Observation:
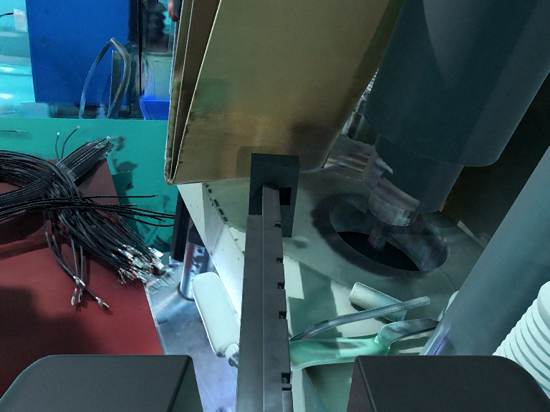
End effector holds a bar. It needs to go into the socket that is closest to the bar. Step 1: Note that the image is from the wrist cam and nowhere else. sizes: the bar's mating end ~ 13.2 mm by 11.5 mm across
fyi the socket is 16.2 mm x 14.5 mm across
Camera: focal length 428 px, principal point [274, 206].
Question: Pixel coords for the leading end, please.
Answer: [270, 192]

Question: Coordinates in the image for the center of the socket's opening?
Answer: [281, 196]

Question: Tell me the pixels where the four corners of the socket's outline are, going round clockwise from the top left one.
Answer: [272, 186], [291, 187], [289, 205], [271, 204]

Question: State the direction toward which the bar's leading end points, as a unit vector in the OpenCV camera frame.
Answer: [-0.02, -0.52, 0.86]

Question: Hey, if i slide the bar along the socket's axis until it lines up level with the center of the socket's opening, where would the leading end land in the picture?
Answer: [270, 189]

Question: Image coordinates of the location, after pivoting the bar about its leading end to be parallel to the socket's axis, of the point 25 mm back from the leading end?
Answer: [270, 211]

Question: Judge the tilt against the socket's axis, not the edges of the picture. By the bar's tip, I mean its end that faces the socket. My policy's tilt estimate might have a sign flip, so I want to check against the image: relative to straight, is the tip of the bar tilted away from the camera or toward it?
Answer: The tip is tilted away from the camera.

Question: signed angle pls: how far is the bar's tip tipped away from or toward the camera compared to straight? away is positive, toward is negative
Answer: +3°

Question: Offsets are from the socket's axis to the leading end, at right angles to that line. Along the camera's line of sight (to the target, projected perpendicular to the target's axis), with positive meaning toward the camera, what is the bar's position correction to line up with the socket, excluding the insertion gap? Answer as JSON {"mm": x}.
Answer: {"mm": -7.0}

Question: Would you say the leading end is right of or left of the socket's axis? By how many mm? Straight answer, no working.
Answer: Left, 8.1 mm

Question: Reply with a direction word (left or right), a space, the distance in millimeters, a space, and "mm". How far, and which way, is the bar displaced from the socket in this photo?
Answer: left 8.1 mm
